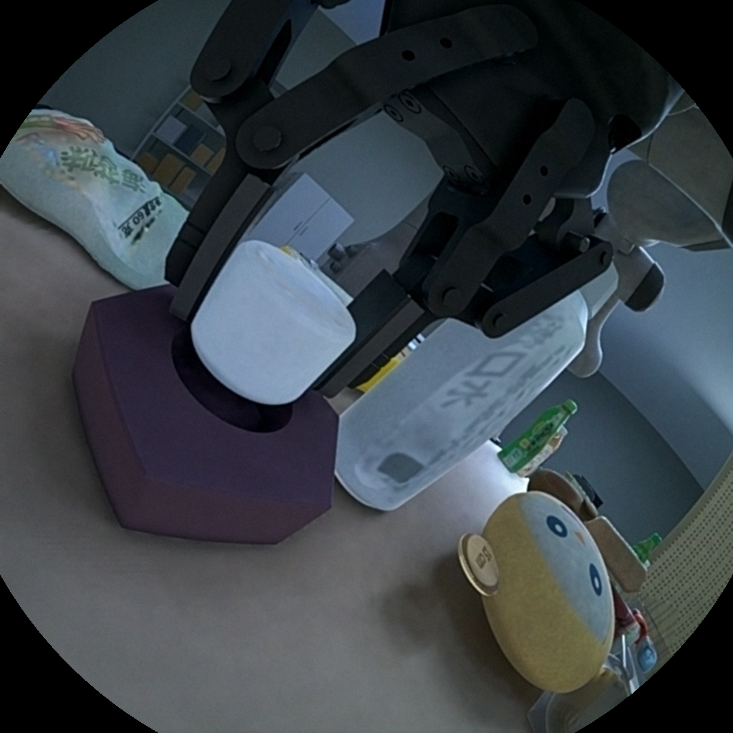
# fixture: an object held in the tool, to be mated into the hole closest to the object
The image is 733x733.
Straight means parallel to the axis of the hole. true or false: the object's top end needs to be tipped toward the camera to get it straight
false
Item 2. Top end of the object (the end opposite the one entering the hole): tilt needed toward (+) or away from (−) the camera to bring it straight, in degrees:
-5°
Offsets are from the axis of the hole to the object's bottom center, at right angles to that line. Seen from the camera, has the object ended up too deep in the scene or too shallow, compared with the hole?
Too deep
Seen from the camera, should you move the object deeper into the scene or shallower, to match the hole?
Shallower
